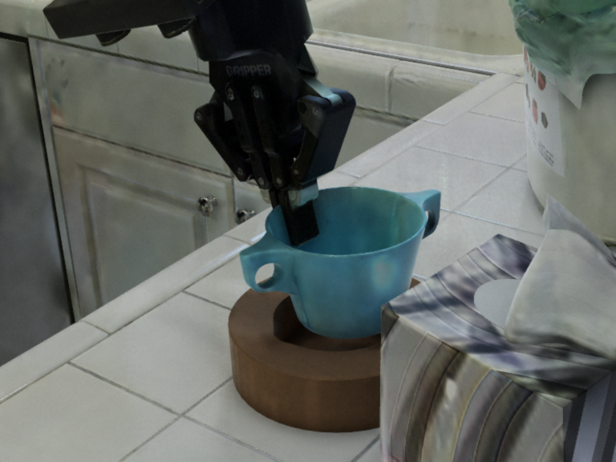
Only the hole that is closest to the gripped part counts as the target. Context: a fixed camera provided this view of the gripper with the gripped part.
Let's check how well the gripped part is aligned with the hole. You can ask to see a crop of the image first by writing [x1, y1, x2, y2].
[160, 110, 470, 420]
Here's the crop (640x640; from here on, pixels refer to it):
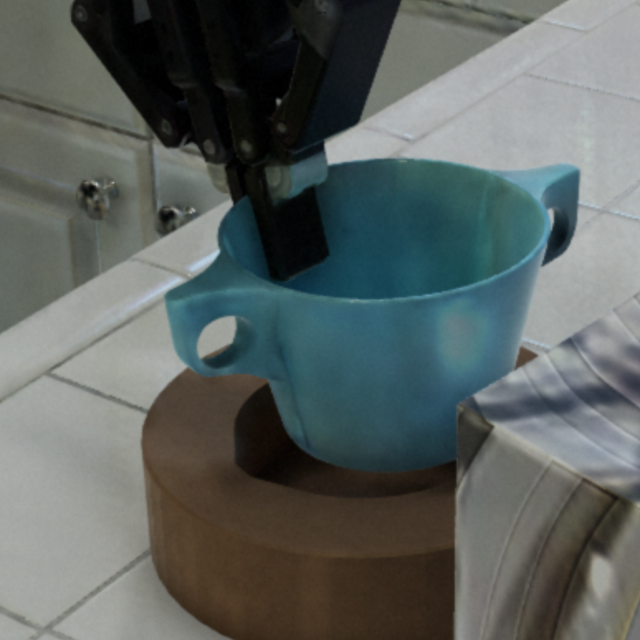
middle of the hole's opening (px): (366, 423)
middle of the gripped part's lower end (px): (392, 417)
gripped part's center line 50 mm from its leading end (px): (386, 272)
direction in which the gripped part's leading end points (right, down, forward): [0.05, 0.89, 0.44]
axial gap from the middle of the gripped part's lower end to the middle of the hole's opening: 3.0 mm
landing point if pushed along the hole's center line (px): (392, 425)

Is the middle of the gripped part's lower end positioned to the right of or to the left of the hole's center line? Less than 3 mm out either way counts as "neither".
right

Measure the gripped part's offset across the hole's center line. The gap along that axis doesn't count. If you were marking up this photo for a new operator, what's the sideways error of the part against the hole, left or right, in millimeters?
Right, 7.9 mm

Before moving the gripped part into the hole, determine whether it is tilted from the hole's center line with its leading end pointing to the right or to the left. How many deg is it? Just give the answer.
right, 1°

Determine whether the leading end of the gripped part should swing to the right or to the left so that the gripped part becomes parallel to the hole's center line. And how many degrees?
left, 1°
